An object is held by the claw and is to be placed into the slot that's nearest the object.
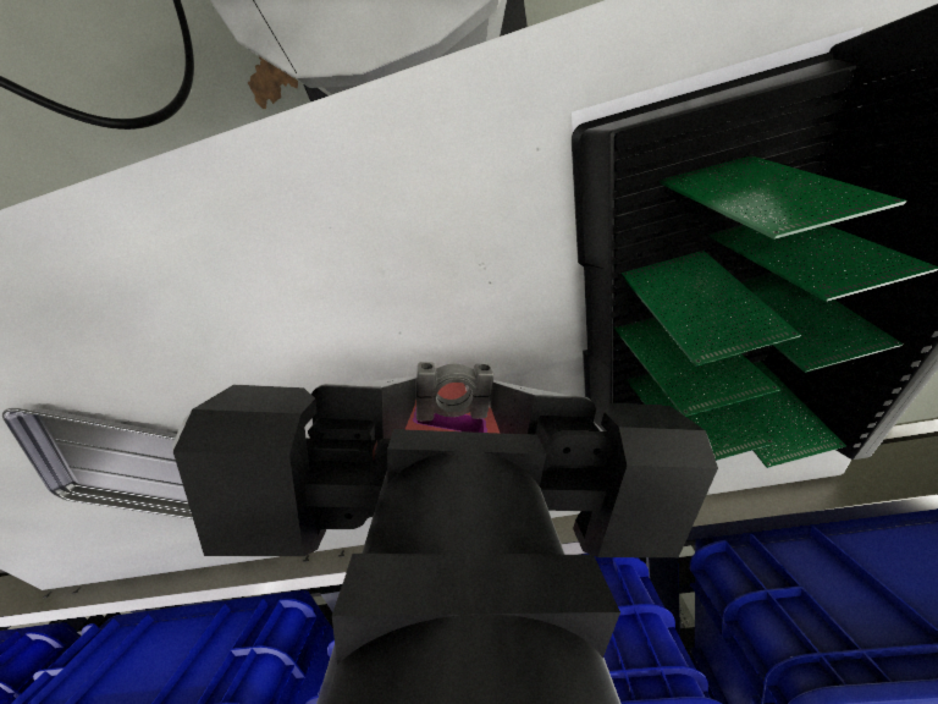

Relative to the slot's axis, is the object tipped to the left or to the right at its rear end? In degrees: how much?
Left, 9 degrees
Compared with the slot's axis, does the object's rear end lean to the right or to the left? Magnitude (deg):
Left, 9 degrees
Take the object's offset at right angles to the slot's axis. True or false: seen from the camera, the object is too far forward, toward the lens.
True
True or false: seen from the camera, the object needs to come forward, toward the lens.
False
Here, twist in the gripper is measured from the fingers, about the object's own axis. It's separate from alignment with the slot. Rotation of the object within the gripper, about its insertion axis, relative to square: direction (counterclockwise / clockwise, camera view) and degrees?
counterclockwise, 7°
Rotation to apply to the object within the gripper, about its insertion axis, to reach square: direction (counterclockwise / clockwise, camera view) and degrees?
clockwise, 7°
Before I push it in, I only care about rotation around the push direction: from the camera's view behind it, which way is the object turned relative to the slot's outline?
Counterclockwise
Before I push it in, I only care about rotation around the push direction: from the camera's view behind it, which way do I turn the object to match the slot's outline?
Clockwise
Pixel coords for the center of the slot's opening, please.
[451, 420]
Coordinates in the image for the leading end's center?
[451, 414]
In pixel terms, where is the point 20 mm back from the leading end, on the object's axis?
[453, 391]
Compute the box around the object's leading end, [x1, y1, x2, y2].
[416, 407, 486, 422]
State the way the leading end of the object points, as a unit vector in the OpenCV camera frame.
[-0.10, 0.88, 0.46]
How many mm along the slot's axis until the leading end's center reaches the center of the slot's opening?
19.9 mm
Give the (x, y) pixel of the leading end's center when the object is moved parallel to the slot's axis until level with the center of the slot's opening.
[445, 435]
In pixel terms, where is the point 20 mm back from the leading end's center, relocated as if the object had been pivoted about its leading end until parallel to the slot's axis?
[458, 392]
